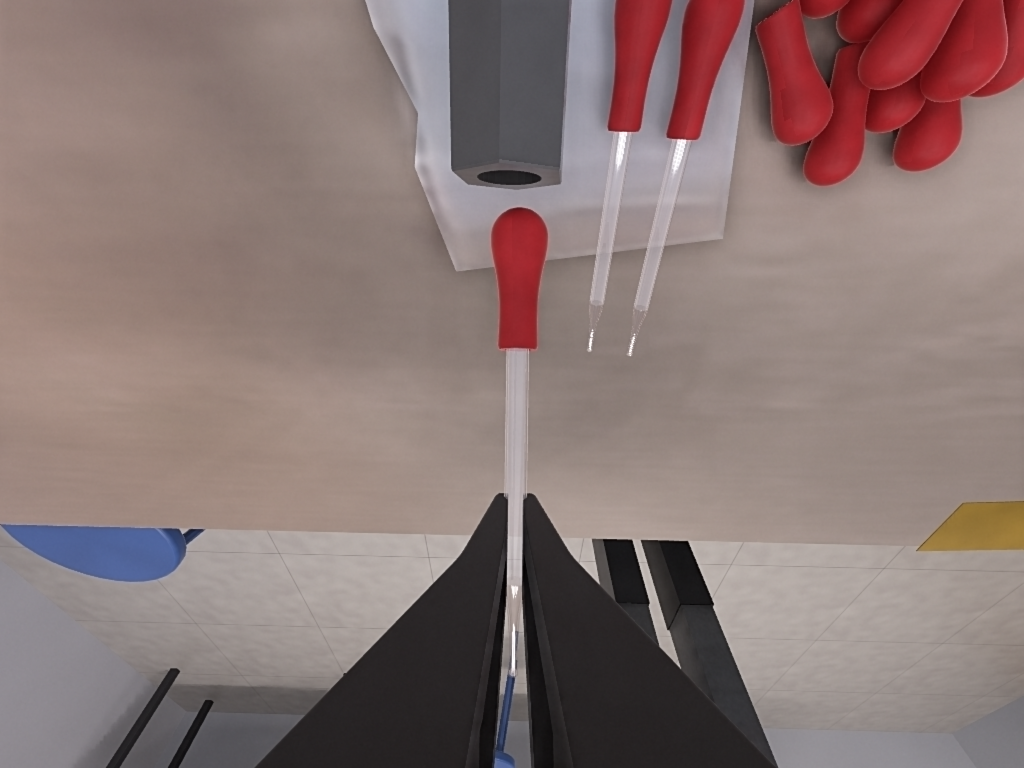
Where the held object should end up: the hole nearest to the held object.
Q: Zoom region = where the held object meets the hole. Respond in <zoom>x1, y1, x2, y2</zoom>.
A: <zoom>390, 130, 680, 420</zoom>
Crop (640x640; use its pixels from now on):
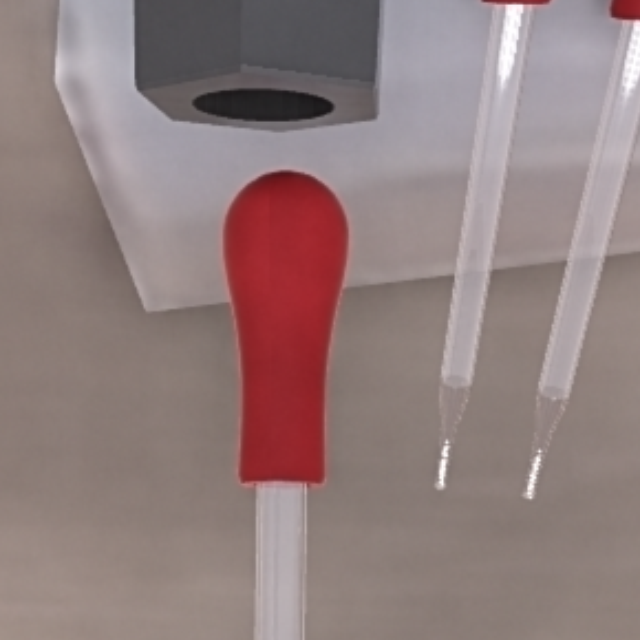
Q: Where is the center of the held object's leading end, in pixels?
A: (286, 177)
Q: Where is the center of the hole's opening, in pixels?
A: (263, 106)
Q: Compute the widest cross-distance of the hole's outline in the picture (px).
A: 143 px
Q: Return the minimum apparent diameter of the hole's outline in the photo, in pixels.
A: 33 px
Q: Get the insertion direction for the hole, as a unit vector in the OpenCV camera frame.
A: [0.03, -0.96, -0.28]
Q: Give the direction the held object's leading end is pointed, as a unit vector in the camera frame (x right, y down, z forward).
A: [0.02, -1.00, 0.02]
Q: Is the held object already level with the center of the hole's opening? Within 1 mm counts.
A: No
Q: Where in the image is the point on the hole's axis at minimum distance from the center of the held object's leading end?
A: (262, 169)
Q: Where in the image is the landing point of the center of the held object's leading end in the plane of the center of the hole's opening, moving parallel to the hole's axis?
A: (288, 118)
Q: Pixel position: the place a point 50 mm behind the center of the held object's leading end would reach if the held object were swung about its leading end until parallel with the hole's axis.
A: (275, 569)
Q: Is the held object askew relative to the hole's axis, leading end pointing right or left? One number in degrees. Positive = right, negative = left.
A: -1
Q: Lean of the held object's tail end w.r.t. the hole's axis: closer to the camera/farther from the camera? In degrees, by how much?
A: Closer, 18 degrees
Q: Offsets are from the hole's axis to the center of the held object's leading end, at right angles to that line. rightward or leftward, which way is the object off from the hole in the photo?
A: rightward
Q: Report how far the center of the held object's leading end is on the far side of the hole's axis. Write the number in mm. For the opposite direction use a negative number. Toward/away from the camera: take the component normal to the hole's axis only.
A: 6
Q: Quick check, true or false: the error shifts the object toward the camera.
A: False
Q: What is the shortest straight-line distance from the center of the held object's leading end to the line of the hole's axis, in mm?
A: 7 mm
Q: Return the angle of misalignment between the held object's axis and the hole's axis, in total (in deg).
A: 18 degrees
